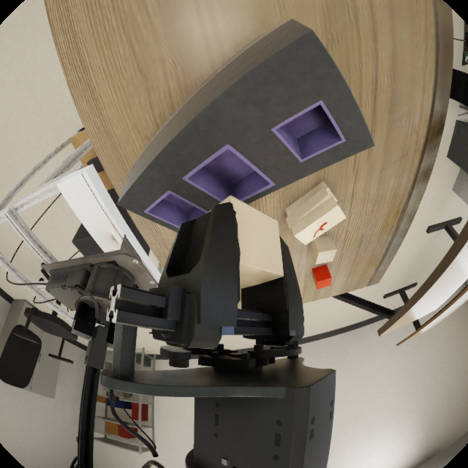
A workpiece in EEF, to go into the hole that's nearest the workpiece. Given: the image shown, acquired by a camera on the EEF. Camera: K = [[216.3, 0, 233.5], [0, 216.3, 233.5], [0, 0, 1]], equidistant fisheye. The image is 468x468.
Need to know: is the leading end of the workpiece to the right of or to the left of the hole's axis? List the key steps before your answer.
Leading end at (235, 220), hole at (229, 180)
Gap along the axis ≈ 25.9 mm
Pushed straight in, it lands at (237, 180)
Its miss has a component of 8.4 px right
Scale that way ≈ 1.81 px/mm
Offset = 8.4 / 1.81 = 4.6 mm
So: Right
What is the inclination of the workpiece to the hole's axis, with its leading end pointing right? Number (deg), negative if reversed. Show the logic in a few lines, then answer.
Leading end at (235, 220)
10 mm back along its center line: (235, 238)
If it were straight, that would be at (234, 239)
The difference has a component of 1.0 px right
At about 2.15 px/mm, that's 1.0 / 2.15 = 0.5 mm
Its back end leans asin(0.5 / 10) = 3° that way, so its leading end points left
So: -3
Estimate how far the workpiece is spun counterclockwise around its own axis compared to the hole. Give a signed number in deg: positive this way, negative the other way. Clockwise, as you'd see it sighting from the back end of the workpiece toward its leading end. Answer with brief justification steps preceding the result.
Across its leading end, its midline runs from (209, 209) to (257, 230)
Matched to the hole, that would run from (212, 207) to (255, 231)
So it's rolled about 6° counterclockwise
So: 6
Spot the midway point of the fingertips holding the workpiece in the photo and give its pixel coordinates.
(239, 227)
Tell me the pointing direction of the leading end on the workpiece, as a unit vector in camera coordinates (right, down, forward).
[-0.01, -0.87, 0.49]
